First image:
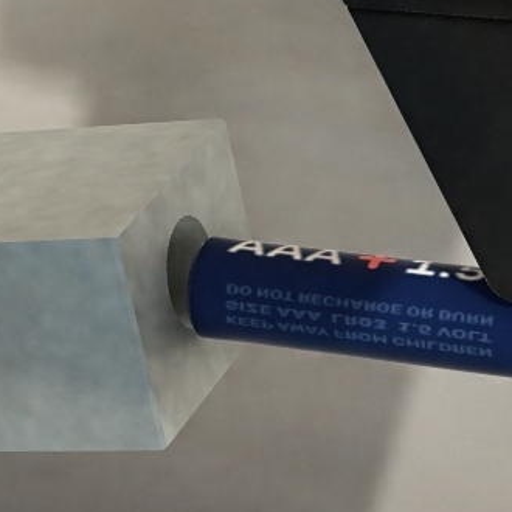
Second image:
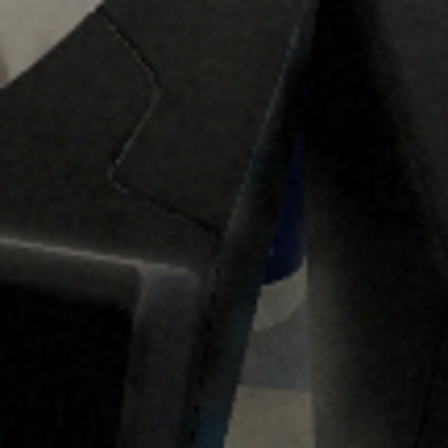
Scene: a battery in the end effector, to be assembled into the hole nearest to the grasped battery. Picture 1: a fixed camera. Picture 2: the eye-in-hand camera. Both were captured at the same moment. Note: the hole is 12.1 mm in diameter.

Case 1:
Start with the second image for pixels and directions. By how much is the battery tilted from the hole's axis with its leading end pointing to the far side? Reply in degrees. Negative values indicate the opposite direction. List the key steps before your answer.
If it were straight, the battery would be seen about 37° from end-on
It's seen about 46° from end-on
Its rear end leans 46 - 37 = 9° to the far side, so its leading end points to the near side
Answer: -9

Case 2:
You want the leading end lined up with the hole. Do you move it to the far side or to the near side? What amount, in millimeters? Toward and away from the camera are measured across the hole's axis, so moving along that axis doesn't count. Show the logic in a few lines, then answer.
The second image: leading end at (246, 240), hole at (239, 265)
The first image: leading end at (203, 286), hole at (190, 271)
Let g be the gap along the axis, d the offset away from the second image's camera, and s the offset to the right in the second image
s ≈ 0.2 mm
In the second image it looks 2.0 mm out along the axis: 0.59 g + 0.81 d = 2.0
In the first image it looks 1.3 mm out along the axis: 0.91 g + 0.12 d - 0.4 s = 1.3
Solving: g = 1.3 mm, d = 1.5 mm
Answer: 1.5 mm to the near side
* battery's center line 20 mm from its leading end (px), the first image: (381, 308)
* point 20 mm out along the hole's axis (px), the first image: (365, 265)
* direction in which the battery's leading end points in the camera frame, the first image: [-0.91, -0.09, 0.41]
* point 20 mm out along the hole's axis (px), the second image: (268, 105)
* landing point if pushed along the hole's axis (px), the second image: (244, 249)
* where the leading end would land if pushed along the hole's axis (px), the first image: (192, 286)

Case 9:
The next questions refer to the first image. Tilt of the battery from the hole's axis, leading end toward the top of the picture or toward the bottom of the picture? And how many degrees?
8 degrees up

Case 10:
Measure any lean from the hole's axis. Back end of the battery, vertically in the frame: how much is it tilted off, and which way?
8°, down
